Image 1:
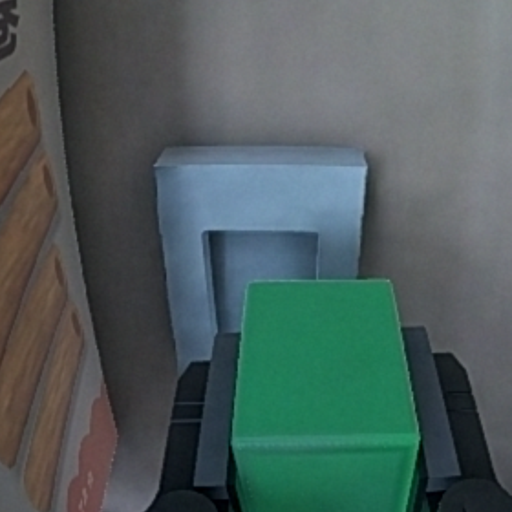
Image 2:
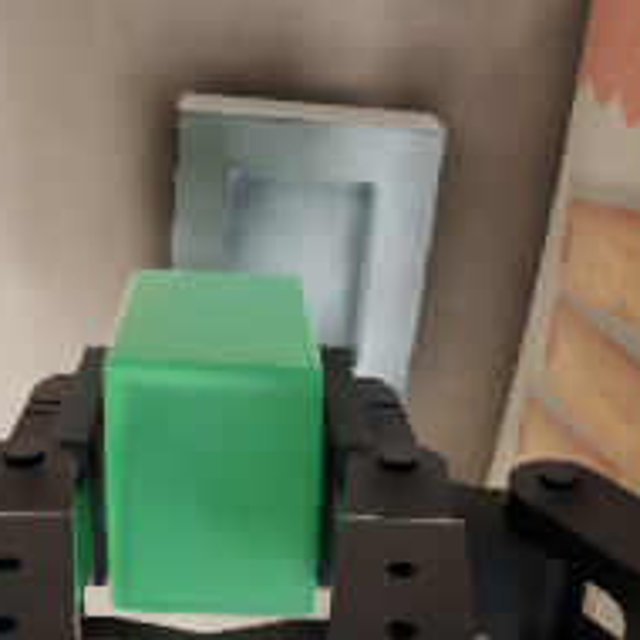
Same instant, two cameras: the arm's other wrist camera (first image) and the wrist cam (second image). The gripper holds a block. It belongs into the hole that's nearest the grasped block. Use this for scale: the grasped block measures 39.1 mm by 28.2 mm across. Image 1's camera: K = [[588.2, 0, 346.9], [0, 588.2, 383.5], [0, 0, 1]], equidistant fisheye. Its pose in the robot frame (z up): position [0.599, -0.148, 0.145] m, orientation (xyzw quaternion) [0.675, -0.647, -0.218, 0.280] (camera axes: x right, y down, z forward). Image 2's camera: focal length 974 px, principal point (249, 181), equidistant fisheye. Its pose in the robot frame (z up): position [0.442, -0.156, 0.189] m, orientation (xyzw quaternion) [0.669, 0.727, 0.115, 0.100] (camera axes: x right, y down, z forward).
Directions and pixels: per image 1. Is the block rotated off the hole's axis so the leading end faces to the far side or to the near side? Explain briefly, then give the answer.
Leading end at (319, 349)
30 mm back along its center line: (324, 464)
If it were straight, that would be at (325, 454)
The difference has a component of 10.7 px to the far side
At about 3.69 px/mm, that's 10.7 / 3.69 = 2.9 mm
Its rear end leans asin(2.9 / 30) = 6° that way, so its leading end points to the near side
=> near side
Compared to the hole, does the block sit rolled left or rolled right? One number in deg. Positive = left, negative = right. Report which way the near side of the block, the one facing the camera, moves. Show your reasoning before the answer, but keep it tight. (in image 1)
Across its leading end, its midline runs from (254, 351) to (385, 348)
Matched to the hole, that would run from (254, 349) to (384, 350)
So it's rolled about 3° left
=> +3
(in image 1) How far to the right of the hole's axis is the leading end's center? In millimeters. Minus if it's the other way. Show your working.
Leading end at (319, 349), hole at (261, 298)
Gap along the axis ≈ 31.3 mm
Pushed straight in, it lands at (316, 275)
Its miss has a component of 54.1 px right
Scale that way ≈ 3.84 px/mm
Offset = 54.1 / 3.84 = 14.1 mm
=> +14.1
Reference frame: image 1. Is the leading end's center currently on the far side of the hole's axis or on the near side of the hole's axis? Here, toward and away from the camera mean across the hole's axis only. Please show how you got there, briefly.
Image 1: leading end at (319, 349), hole at (261, 298)
Image 2: leading end at (217, 380), hole at (296, 273)
Let g be the gap along the axis, d the offset away from image 1's camera, and s the offset to the right in image 1
s ≈ 14.1 mm
In image 1 it looks 9.9 mm out along the axis: 0.55 g + 0.83 d - 0.07 s = 9.9
In image 2 it looks 15.9 mm out along the axis: 0.39 g - 0.89 d - 0.22 s = 15.9
Solving: g = 31.3 mm, d = -7.6 mm
=> near side
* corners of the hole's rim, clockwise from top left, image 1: (201, 230), (320, 230), (314, 358), (211, 357)
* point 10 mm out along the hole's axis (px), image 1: (259, 320)
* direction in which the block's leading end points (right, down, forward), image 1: [-0.06, -0.73, 0.68]
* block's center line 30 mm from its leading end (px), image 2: (214, 466)
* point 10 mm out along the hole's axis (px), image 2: (299, 294)
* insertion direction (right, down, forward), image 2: [-0.01, -0.30, 0.95]
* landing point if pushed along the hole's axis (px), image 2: (221, 302)
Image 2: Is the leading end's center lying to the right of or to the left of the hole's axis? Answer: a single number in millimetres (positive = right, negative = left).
-15.0
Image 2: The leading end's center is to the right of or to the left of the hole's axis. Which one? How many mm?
left, 15.0 mm
